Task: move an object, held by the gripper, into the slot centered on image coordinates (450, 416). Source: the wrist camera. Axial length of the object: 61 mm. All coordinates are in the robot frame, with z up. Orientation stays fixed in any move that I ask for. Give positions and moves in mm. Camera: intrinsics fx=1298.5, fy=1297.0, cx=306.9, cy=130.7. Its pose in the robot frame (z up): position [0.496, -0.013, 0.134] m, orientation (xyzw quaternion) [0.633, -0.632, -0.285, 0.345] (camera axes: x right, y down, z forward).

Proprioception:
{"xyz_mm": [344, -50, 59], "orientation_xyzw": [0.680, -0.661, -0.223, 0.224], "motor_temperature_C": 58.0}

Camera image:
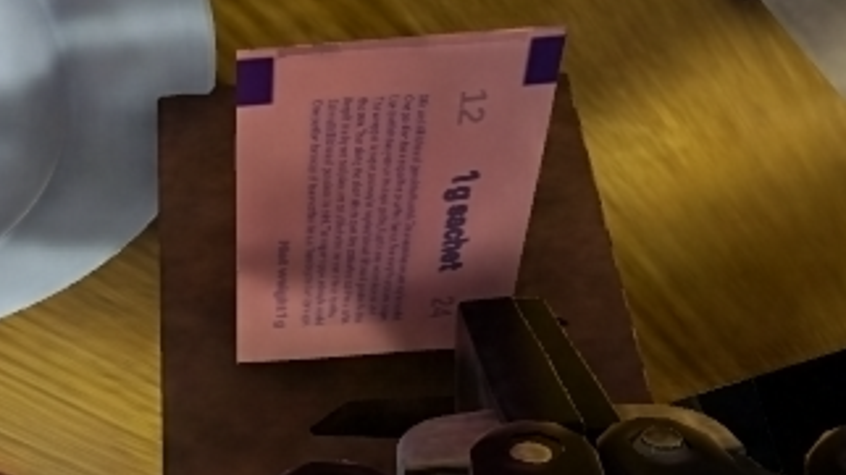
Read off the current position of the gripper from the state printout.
[344, -50, 59]
